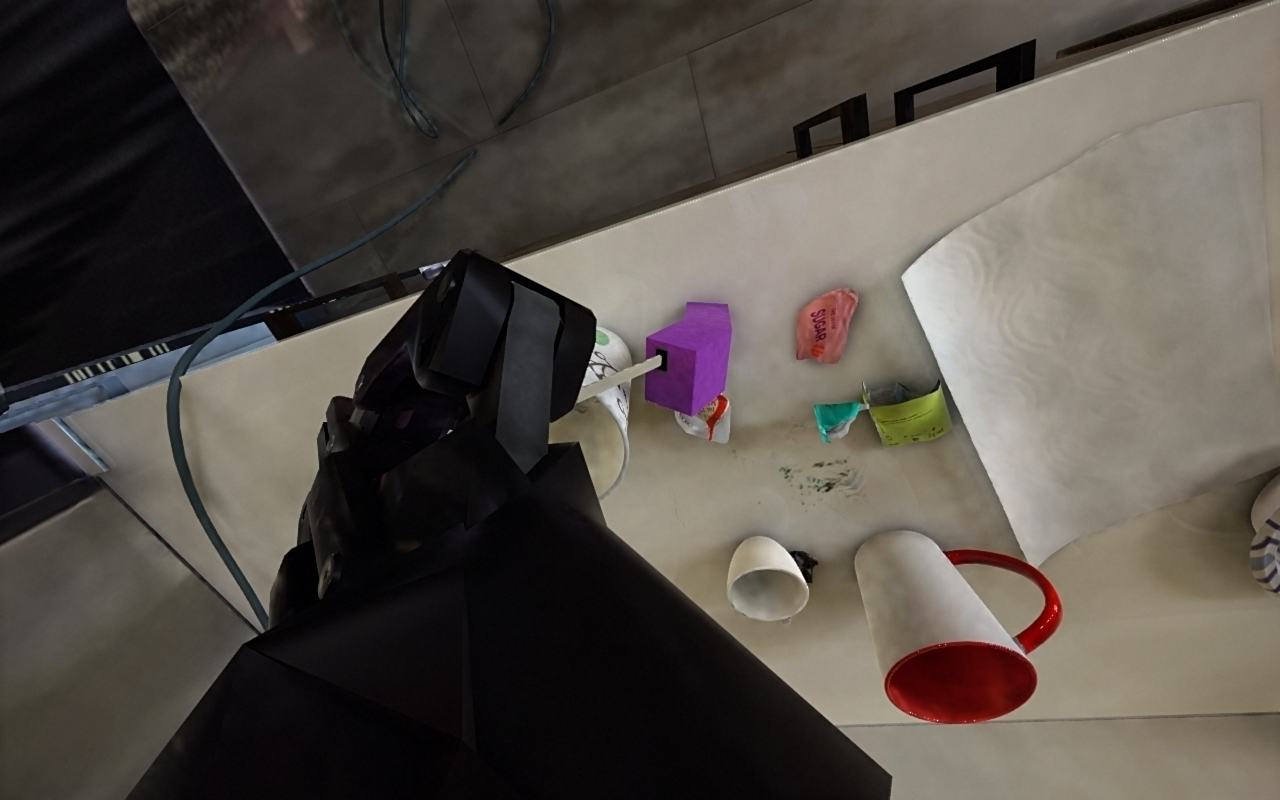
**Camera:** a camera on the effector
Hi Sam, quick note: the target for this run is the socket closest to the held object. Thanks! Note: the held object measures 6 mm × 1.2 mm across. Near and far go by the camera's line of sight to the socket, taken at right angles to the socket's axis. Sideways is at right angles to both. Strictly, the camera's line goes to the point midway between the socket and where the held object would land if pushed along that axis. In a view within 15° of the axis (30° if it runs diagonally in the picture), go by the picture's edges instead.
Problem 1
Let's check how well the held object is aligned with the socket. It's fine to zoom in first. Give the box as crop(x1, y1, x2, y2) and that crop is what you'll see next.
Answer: crop(600, 310, 700, 410)
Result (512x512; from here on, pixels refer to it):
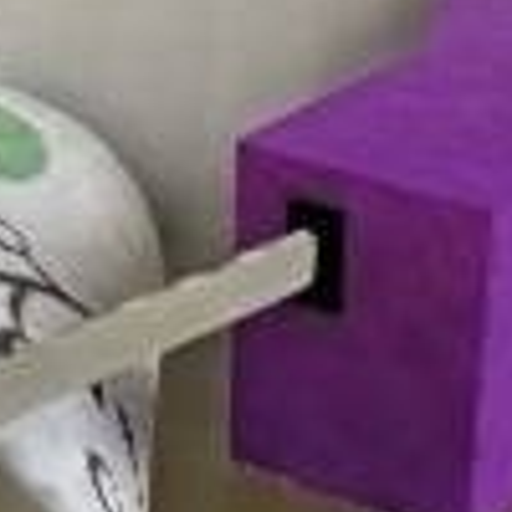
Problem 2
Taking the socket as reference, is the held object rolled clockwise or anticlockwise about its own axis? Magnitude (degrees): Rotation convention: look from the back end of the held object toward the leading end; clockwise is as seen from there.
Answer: Unclear from this view: somewhere between 12° clockwise and 16° anticlockwise. A closer look or another angle would help.
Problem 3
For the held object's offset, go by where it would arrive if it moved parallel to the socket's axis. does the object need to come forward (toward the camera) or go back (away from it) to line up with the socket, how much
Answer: back, 4.5 mm
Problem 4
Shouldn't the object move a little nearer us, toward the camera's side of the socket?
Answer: No
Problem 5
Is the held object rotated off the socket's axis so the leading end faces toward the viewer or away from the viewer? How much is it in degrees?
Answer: away, 2°
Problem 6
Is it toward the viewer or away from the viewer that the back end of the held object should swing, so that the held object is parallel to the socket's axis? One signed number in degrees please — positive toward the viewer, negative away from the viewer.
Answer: -2
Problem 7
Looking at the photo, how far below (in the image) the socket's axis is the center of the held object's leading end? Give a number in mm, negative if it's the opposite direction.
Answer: -0.2
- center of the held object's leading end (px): (310, 256)
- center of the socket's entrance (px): (314, 256)
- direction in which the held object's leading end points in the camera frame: [0.60, -0.31, 0.73]
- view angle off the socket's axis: 40°
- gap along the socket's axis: 5.9 mm
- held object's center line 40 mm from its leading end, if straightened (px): (63, 397)
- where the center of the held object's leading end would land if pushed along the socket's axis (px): (342, 238)
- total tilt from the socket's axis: 4°
